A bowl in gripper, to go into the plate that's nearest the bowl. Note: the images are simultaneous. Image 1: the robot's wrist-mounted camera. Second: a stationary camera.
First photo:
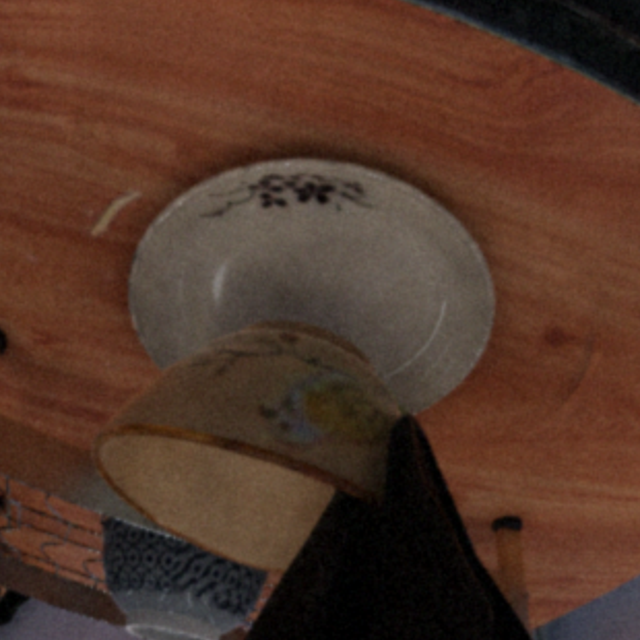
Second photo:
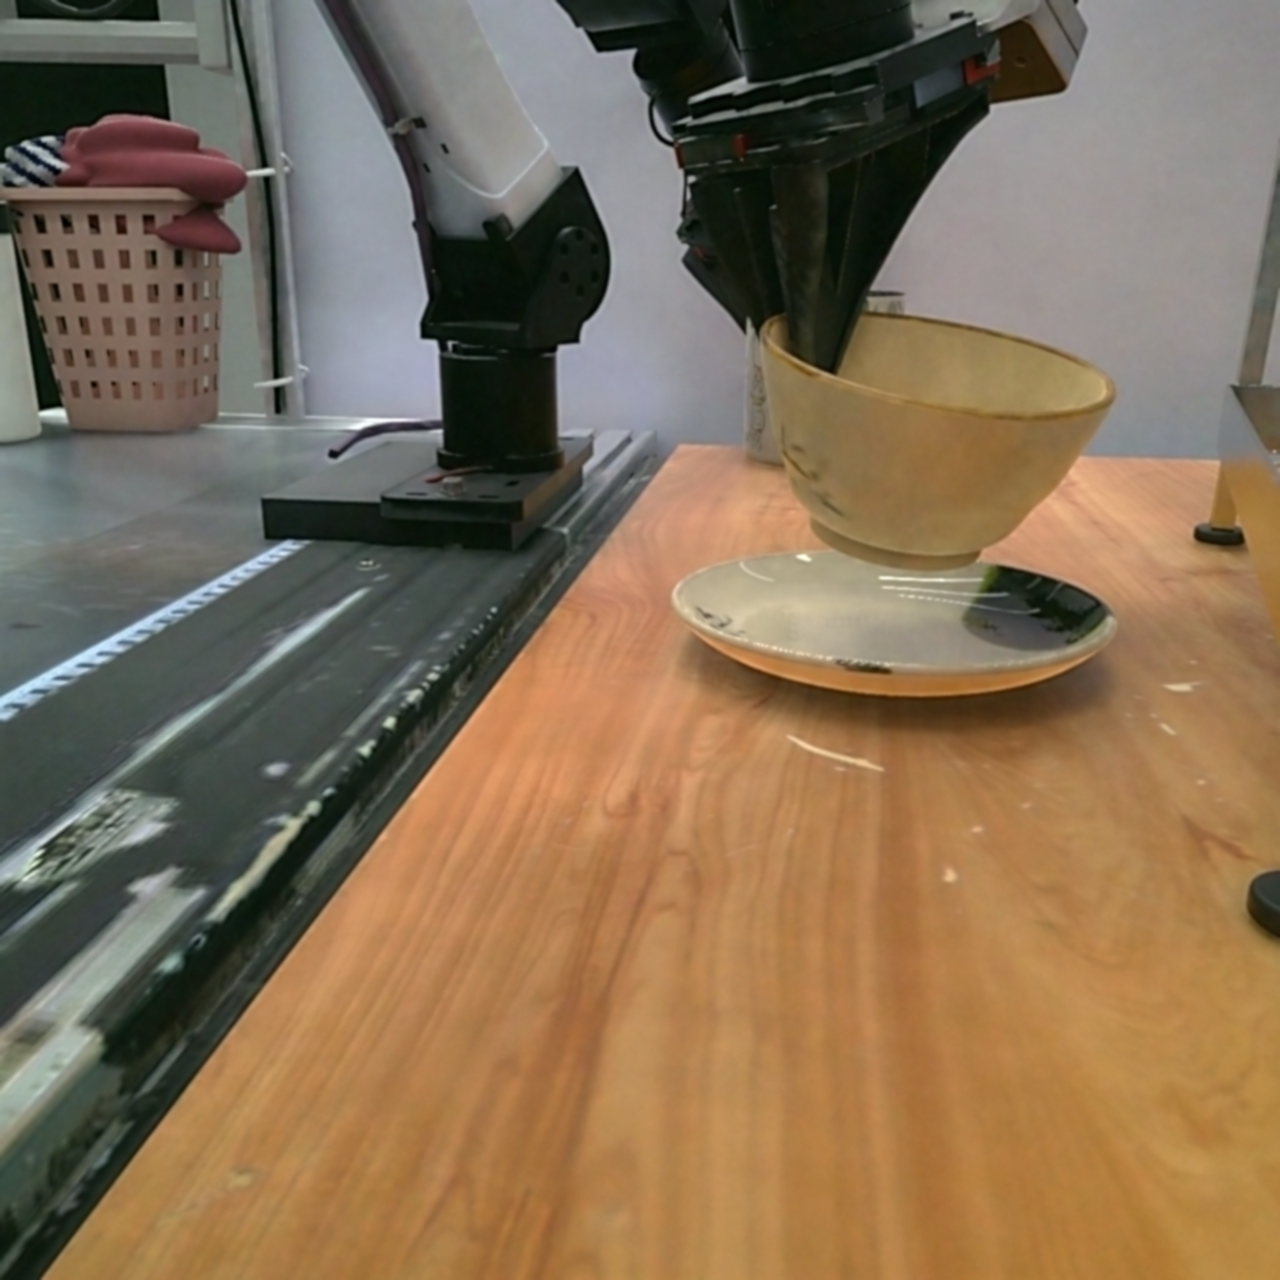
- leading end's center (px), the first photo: [302, 372]
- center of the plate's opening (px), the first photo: [311, 328]
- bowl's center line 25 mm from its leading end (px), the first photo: [284, 427]
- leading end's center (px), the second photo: [893, 536]
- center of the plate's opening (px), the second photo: [886, 601]
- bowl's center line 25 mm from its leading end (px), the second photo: [908, 467]
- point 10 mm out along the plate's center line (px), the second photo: [888, 573]
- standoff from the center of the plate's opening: 23.6 mm
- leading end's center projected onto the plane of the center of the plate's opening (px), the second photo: [889, 602]
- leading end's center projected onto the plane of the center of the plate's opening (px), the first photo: [307, 328]
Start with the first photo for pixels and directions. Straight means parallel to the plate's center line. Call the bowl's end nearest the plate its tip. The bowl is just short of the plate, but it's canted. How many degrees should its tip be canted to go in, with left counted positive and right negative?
+10°
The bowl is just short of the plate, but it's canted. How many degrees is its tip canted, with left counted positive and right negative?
-10°
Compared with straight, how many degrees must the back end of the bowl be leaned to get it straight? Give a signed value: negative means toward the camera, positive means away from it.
-5°
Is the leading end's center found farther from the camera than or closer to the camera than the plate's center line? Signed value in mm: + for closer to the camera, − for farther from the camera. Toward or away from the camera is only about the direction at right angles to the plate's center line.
-0.4
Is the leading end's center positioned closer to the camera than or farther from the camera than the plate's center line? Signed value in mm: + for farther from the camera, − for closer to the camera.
0.4
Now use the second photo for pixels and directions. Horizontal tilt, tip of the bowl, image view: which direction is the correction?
Right
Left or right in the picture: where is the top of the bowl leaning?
Right
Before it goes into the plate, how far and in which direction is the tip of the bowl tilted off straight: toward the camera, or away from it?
8° away from the camera
